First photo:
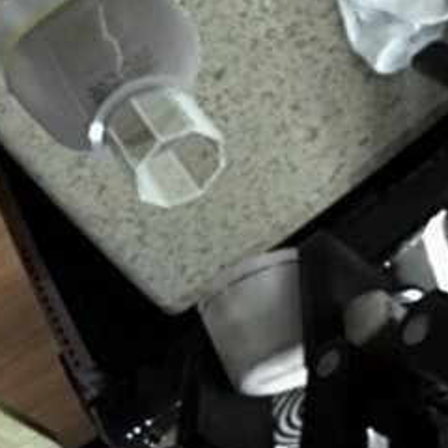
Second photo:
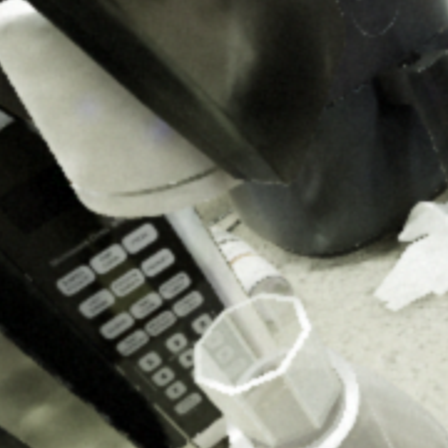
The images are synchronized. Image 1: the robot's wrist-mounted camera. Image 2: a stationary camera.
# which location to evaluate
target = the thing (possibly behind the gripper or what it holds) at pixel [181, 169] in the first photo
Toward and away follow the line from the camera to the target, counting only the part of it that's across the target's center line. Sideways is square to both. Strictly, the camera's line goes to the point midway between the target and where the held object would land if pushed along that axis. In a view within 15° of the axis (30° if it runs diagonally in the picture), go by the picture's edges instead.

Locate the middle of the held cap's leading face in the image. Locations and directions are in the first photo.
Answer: (260, 283)
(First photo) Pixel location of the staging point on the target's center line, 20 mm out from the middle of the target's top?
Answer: (218, 220)
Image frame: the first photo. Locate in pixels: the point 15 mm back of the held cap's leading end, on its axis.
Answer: (286, 338)
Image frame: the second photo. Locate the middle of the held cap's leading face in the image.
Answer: (181, 155)
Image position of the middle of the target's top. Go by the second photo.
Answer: (249, 338)
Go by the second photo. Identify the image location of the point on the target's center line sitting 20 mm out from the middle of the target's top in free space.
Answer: (200, 263)
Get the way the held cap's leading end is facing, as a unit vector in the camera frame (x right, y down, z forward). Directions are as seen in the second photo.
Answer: [0.23, 0.68, 0.69]
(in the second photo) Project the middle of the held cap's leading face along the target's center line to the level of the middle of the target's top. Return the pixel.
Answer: (276, 321)
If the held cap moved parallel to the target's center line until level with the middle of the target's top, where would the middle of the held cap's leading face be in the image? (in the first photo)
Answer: (187, 184)
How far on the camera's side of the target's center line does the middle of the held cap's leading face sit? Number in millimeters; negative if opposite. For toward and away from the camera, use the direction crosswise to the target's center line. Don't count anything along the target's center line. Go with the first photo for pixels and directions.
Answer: -6.4
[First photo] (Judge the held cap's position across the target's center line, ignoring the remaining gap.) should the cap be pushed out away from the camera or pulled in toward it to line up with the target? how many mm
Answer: pulled in toward the camera, 6.4 mm
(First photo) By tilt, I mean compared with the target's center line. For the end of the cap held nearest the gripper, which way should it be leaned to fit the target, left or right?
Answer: right
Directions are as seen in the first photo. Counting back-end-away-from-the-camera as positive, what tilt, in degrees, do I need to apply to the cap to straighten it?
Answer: -6 degrees
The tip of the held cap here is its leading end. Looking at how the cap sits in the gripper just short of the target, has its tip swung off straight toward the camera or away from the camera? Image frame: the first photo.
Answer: Its tip has swung 6° toward the camera.
